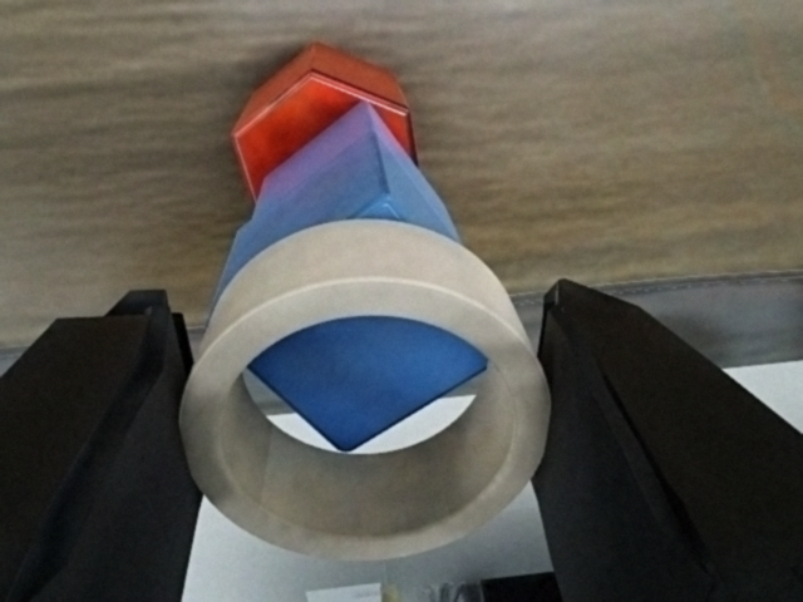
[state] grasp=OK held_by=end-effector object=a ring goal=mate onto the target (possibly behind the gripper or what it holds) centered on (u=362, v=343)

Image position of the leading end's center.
(366, 361)

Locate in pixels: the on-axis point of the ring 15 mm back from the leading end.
(369, 441)

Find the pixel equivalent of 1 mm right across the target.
7.6

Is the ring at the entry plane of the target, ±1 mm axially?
yes

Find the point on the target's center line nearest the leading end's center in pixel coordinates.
(363, 347)

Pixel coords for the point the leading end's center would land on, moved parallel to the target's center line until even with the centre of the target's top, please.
(366, 357)

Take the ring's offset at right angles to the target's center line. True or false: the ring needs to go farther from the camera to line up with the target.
False

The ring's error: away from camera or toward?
Away from the camera.

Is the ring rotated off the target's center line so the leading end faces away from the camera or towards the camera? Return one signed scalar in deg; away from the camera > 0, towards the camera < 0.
0

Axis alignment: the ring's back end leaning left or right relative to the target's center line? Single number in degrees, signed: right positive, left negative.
-1

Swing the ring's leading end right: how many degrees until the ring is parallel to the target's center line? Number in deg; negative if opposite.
-1
